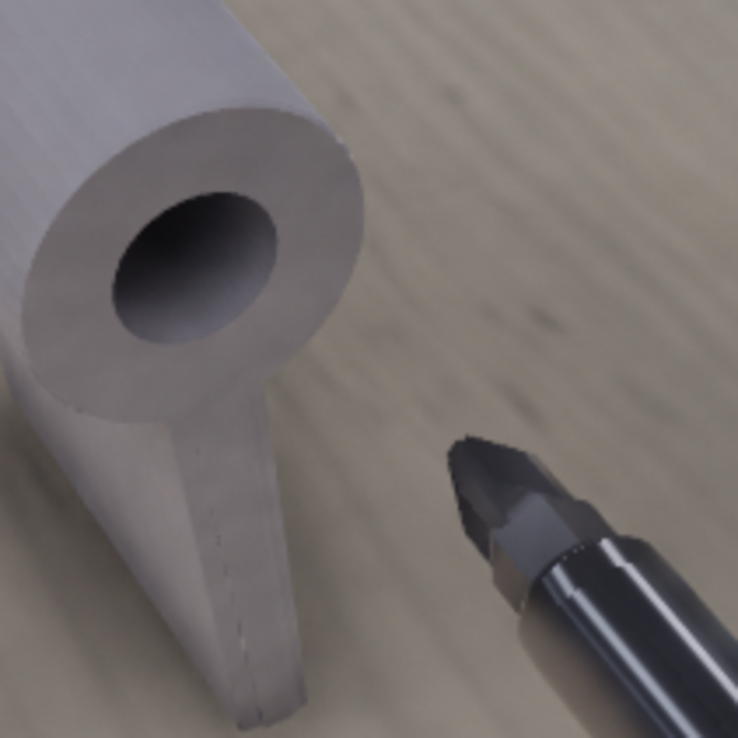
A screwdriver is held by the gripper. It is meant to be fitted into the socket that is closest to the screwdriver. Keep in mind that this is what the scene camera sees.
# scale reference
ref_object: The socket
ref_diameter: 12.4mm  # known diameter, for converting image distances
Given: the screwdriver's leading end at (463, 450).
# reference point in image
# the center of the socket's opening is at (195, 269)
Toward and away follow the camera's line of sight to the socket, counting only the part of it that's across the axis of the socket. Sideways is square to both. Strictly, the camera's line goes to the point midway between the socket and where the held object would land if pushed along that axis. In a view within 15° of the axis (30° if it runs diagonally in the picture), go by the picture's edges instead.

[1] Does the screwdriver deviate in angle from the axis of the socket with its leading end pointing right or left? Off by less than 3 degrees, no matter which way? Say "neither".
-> neither
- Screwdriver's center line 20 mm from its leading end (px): (632, 653)
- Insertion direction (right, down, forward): [-0.40, -0.59, 0.70]
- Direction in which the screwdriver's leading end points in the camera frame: [-0.41, -0.59, 0.70]
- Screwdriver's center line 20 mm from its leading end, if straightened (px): (630, 653)
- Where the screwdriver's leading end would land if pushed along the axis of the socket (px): (263, 206)
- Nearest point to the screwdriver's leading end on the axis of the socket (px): (389, 518)
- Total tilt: 0.3 degrees
